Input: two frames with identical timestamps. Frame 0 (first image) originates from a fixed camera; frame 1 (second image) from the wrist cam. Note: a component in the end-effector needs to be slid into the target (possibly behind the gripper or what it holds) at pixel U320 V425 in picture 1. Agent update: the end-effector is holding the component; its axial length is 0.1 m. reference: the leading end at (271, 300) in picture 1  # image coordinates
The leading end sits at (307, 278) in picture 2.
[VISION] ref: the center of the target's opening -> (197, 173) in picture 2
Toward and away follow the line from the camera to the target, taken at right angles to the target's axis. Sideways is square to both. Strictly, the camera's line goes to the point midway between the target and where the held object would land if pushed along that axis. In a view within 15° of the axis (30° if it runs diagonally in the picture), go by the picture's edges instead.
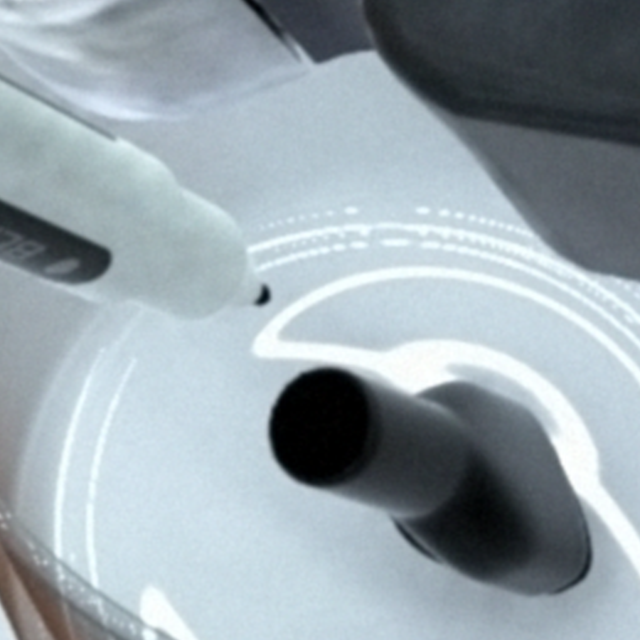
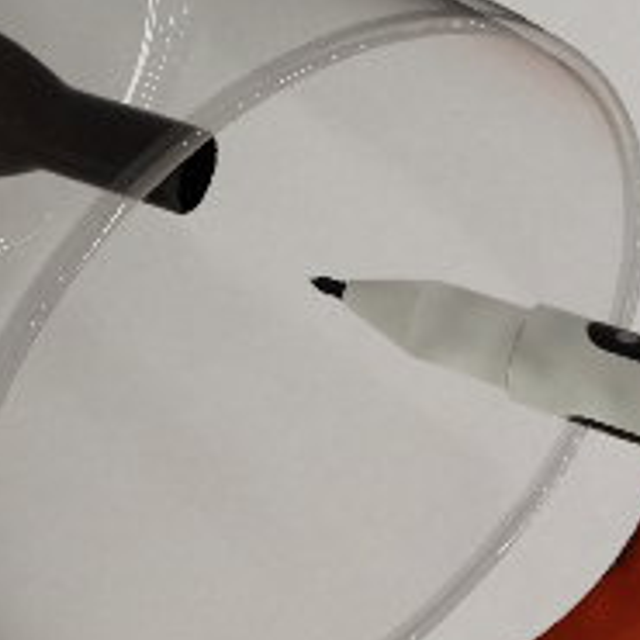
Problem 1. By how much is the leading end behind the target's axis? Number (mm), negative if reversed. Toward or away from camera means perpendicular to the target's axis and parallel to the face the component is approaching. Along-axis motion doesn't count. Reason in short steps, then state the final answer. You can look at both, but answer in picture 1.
Picture 1: leading end at (271, 300), target at (320, 425)
Picture 2: leading end at (307, 278), target at (197, 173)
Let g be the gap along the axis, d the offset away from picture 1's camera, and s the offset downward in picture 1
s ≈ -7.8 mm
In picture 1 it looks 6.7 mm out along the axis: 0.47 g + 0.88 d + 0.03 s = 6.7
In picture 2 it looks 14.9 mm out along the axis: 0.92 g + 0.38 d + 0.07 s = 14.9
Solving: g = 17.4 mm, d = -1.4 mm
Answer: -1.4

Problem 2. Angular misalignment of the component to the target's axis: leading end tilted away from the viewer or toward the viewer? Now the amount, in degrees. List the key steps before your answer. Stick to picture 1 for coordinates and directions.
If it were straight, the component would be seen about 30° from end-on
It's seen about 27° from end-on
Its back end leans 30 - 27 = 3° toward the viewer, so its leading end points away from the viewer
Answer: 3° away

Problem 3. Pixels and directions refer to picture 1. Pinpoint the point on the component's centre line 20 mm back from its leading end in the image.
(154, 244)

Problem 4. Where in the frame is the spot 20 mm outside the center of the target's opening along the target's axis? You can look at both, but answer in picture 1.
(202, 383)

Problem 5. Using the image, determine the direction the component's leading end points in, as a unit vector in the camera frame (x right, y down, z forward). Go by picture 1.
[0.35, 0.09, 0.93]

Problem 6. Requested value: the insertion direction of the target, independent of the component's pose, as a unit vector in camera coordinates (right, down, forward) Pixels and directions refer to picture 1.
[0.41, 0.10, 0.91]

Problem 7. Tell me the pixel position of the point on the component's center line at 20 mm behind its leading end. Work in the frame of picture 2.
(475, 334)

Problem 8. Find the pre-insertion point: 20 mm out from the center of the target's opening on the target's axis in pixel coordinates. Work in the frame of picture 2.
(357, 222)

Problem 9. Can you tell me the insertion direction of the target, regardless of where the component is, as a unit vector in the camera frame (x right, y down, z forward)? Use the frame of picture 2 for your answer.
[-0.92, -0.25, 0.29]

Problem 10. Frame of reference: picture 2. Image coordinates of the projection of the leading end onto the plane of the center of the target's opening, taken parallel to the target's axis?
(167, 233)

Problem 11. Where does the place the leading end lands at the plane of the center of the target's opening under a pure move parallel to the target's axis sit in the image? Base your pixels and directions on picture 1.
(369, 342)

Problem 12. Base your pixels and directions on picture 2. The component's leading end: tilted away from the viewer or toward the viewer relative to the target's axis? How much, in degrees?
4° away

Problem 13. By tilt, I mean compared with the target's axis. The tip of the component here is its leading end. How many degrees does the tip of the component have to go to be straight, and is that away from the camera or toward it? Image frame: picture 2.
4°, toward the camera
